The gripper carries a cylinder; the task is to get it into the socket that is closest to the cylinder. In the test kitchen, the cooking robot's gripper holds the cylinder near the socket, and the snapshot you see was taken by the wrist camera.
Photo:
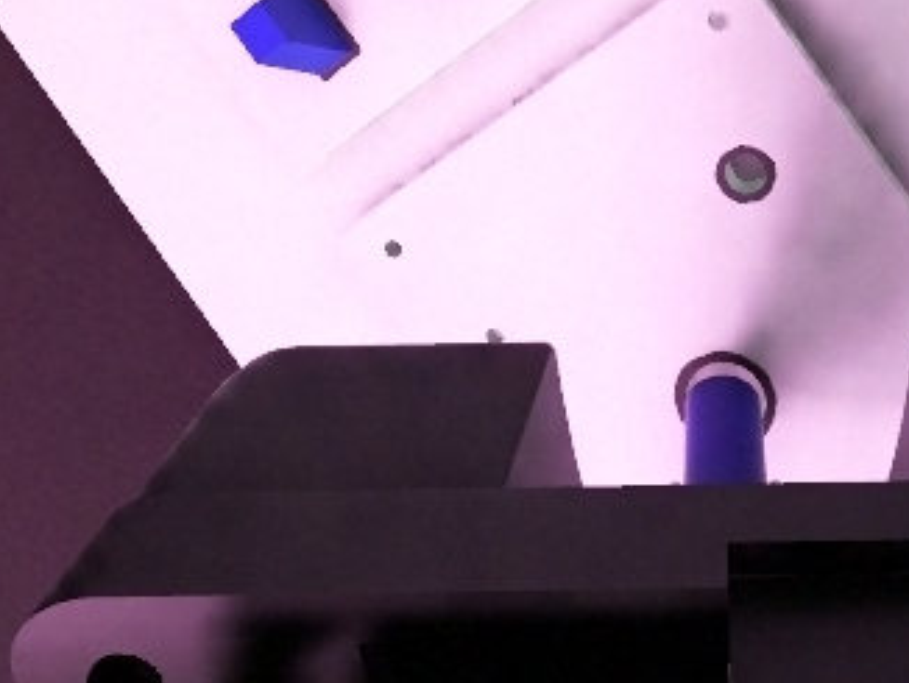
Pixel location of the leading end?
(722, 403)
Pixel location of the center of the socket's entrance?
(725, 400)
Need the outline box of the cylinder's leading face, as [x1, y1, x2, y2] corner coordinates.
[685, 373, 760, 432]
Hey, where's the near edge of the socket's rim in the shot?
(733, 363)
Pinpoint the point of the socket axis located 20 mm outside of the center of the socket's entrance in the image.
(712, 462)
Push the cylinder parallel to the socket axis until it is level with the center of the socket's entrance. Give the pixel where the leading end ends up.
(725, 392)
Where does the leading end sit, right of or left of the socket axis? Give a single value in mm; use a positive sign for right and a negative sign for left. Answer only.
-0.5
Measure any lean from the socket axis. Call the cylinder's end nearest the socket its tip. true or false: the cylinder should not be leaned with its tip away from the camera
false
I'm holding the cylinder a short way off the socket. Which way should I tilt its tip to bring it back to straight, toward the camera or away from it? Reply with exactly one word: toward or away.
away
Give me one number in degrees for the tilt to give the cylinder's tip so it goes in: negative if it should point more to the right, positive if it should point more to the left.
-11°
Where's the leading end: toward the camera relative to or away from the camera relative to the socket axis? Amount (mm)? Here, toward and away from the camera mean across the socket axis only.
toward, 1.9 mm
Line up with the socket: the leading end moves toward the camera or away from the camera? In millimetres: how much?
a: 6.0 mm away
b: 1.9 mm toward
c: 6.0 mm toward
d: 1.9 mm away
d
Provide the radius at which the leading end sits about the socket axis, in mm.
1.9 mm
